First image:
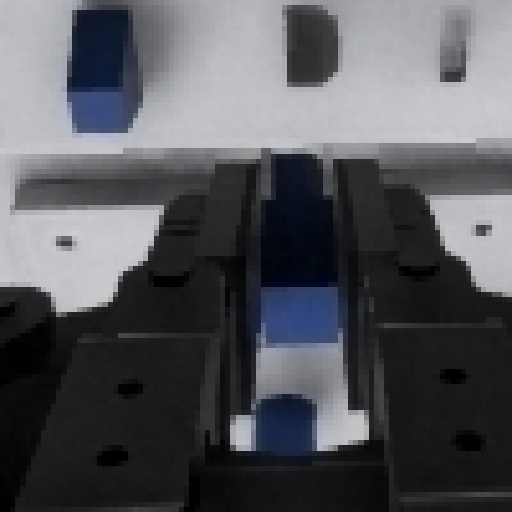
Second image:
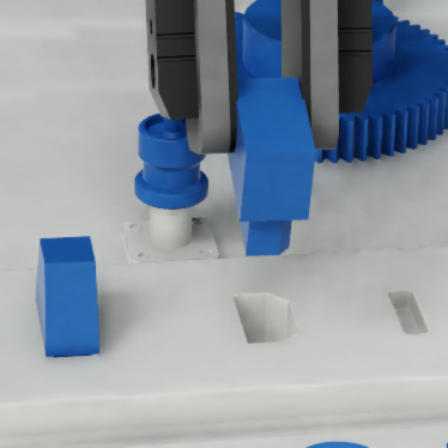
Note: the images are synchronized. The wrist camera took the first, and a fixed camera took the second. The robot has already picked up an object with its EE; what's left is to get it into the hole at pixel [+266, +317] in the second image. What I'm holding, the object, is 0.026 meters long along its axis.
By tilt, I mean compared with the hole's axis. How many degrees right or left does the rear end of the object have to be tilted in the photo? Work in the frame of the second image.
3° left.
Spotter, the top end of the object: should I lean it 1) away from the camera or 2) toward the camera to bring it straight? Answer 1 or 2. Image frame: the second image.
1
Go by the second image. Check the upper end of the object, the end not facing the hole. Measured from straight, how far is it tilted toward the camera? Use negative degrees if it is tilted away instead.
13°
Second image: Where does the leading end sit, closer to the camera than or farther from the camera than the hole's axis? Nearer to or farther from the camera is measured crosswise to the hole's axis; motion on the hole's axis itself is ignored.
closer
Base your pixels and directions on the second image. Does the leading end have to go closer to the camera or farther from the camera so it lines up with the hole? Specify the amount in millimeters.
farther, 10 mm
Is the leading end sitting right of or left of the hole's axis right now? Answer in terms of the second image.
left
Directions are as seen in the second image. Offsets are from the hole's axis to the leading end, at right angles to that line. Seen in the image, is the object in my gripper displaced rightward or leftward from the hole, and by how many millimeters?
Leftward, 1 mm
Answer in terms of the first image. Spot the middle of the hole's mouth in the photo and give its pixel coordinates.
(311, 48)
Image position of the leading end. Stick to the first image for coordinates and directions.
(297, 178)
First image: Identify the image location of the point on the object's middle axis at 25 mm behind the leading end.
(300, 312)
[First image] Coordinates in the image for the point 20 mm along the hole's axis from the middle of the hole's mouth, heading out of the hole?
(313, 117)
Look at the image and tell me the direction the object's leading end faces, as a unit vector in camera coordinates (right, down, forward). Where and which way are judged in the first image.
[-0.06, -0.77, 0.64]
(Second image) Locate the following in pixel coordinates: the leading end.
(262, 225)
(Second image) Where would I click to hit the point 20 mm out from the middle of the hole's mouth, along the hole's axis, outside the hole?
(269, 222)
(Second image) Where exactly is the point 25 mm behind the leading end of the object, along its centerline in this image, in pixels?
(273, 118)
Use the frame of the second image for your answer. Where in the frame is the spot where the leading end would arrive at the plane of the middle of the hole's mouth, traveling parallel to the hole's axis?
(258, 343)
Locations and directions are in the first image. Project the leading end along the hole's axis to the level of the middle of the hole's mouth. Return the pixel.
(297, 88)
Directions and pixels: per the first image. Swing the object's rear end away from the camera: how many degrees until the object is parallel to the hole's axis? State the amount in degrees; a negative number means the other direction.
-13
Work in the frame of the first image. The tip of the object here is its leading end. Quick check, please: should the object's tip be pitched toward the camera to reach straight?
No
